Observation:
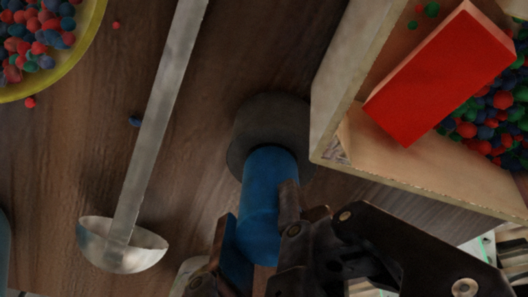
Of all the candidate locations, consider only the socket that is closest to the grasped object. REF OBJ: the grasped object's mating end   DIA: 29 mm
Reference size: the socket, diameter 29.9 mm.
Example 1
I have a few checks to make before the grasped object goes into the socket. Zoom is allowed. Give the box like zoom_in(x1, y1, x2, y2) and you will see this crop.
zoom_in(180, 87, 390, 297)
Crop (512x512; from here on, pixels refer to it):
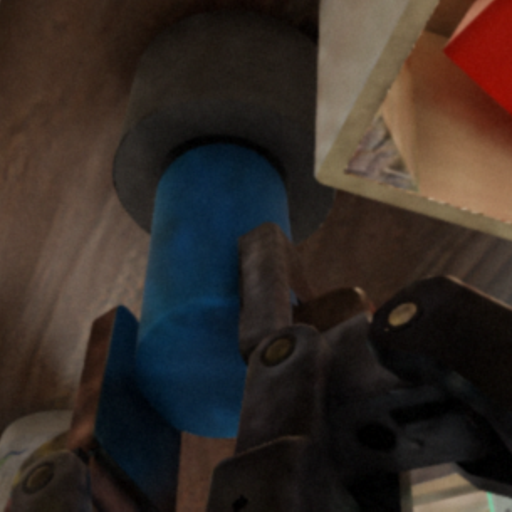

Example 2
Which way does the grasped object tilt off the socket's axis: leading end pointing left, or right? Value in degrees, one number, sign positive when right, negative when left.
-4

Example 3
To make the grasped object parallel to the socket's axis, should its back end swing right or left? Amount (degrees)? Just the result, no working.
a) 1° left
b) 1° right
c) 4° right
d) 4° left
d

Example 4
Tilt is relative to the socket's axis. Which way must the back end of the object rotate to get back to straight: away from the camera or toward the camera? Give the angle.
Away from the camera, 15°

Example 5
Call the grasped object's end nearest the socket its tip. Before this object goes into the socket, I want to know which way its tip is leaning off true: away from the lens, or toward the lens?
Away from the lens

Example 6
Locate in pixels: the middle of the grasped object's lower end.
(221, 201)

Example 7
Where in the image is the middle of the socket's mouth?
(223, 185)

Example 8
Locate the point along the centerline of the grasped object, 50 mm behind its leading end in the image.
(220, 339)

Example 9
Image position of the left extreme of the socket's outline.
(156, 176)

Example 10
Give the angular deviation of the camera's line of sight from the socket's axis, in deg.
43°

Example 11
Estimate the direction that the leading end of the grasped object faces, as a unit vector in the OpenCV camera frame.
[0.02, -0.45, 0.89]

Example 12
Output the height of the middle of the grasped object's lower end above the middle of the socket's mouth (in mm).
5 mm

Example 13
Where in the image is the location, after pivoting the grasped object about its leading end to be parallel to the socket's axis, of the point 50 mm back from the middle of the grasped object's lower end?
(196, 388)

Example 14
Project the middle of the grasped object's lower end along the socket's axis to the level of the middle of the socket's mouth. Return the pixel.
(223, 186)
